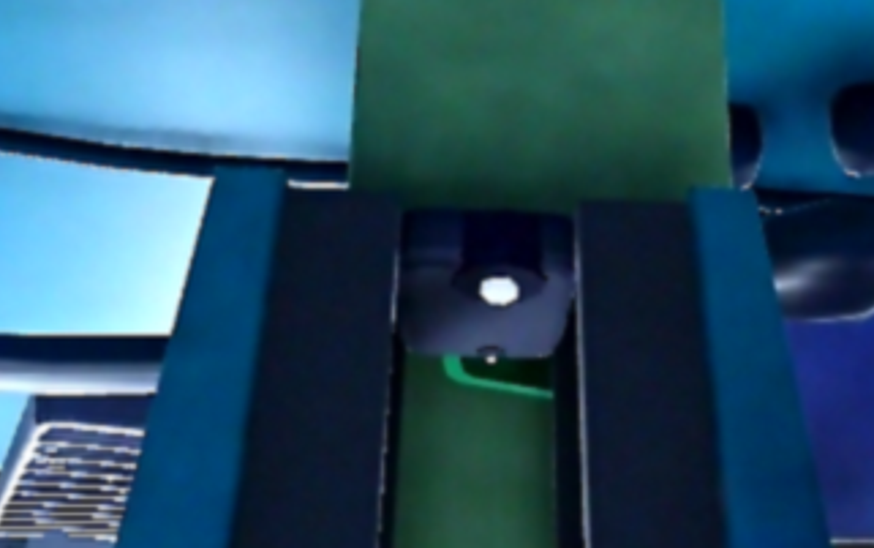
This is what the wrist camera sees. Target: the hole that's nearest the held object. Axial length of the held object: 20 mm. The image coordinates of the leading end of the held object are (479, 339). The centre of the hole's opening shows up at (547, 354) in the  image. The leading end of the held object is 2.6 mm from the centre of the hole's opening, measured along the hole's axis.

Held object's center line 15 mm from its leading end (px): (487, 260)
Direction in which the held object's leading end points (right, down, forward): [-0.10, 0.42, 0.90]
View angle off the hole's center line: 16°
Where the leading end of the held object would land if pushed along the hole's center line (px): (477, 347)
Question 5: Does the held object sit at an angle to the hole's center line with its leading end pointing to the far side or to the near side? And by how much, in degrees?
Near side, 6°
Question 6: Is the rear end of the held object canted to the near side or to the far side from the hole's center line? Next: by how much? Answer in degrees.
Far side, 6°
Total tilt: 7°
